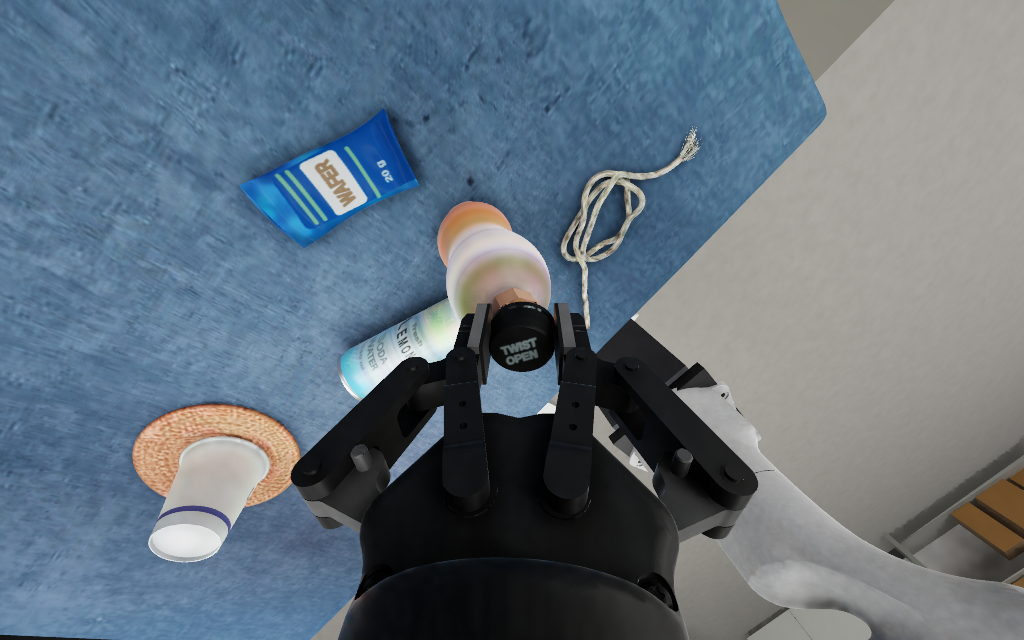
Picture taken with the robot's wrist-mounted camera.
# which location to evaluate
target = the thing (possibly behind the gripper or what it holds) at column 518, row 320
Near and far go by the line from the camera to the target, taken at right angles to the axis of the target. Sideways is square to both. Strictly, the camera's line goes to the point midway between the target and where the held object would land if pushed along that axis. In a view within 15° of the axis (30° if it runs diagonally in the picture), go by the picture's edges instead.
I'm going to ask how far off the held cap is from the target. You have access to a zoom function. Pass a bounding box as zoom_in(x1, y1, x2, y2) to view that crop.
zoom_in(480, 260, 590, 370)
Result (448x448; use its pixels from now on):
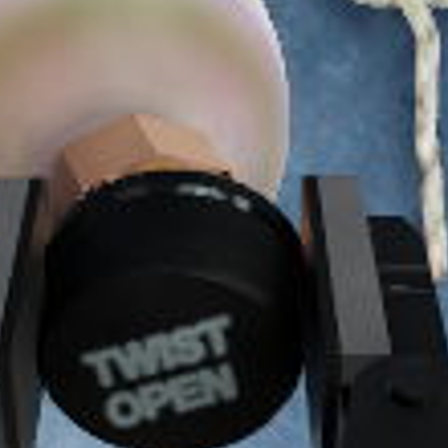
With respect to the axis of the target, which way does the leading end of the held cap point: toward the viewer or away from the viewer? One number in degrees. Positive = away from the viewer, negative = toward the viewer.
-4
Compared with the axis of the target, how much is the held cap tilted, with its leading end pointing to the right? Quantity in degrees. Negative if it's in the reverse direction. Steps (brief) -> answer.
Leading end at (174, 275)
10 mm back along its center line: (173, 329)
If it were straight, that would be at (196, 314)
The difference has a component of 27.7 px to the left
At about 8.42 px/mm, that's 27.7 / 8.42 = 3.3 mm
Its back end leans asin(3.3 / 10) = 19° that way, so its leading end points to the right
Answer: 19
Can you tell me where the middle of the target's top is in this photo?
(158, 248)
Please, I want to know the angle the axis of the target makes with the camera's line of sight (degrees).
31
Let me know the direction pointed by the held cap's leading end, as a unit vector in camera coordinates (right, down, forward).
[0.04, -0.63, 0.78]
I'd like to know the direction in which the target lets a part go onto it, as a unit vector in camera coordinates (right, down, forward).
[-0.23, -0.45, 0.86]
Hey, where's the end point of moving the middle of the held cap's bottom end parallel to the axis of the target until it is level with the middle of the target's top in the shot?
(157, 244)
